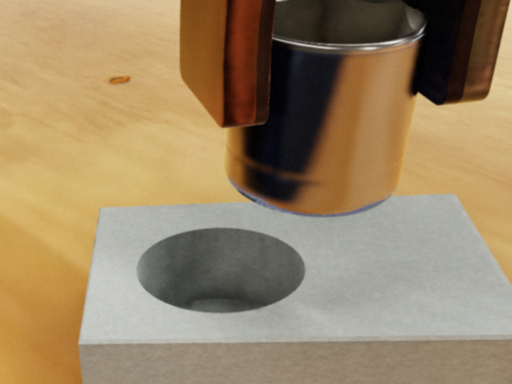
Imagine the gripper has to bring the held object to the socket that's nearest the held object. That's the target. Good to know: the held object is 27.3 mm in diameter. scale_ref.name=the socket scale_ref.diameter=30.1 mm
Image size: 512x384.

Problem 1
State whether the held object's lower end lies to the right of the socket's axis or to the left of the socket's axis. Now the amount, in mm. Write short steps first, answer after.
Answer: Lower end at (307, 180), socket at (219, 267)
Gap along the axis ≈ 20.2 mm
Pushed straight in, it lands at (304, 285)
Its miss has a component of 85.2 px to the right
Scale that way ≈ 5.81 px/mm
Offset = 85.2 / 5.81 = 14.7 mm
So: Right, 14.7 mm
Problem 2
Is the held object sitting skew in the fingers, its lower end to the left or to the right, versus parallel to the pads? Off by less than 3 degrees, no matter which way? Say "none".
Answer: none
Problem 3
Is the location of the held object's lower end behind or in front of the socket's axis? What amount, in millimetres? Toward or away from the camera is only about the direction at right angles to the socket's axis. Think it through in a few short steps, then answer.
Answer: Lower end at (307, 180), socket at (219, 267)
Gap along the axis ≈ 20.2 mm
Pushed straight in, it lands at (304, 285)
Its miss has a component of 16.9 px toward the viewer
Scale that way ≈ 2.94 px/mm
Offset = 16.9 / 2.94 = 5.7 mm
So: In front, 5.7 mm
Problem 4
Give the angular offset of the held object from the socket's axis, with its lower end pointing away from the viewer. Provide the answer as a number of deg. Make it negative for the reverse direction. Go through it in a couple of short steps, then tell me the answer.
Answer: Lower end at (307, 180)
20 mm back along its center line: (324, 63)
If it were straight, that would be at (311, 61)
The difference has a component of 2.2 px toward the viewer
At about 2.14 px/mm, that's 2.2 / 2.14 = 1.0 mm
Its upper end leans asin(1.0 / 20) = 3° that way, so its lower end points away from the viewer
So: +3
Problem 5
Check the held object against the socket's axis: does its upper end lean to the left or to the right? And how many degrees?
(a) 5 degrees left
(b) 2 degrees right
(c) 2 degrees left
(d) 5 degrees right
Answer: d
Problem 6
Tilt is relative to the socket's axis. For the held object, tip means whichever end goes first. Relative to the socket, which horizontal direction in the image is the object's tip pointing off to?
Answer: Left
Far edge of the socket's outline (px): (222, 227)
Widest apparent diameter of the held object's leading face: 172 px
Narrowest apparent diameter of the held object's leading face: 78 px
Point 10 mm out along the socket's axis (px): (218, 218)
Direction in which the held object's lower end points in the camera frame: [0.05, 0.85, 0.53]
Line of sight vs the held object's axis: 62 degrees
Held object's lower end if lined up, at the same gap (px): (217, 166)
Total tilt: 6 degrees
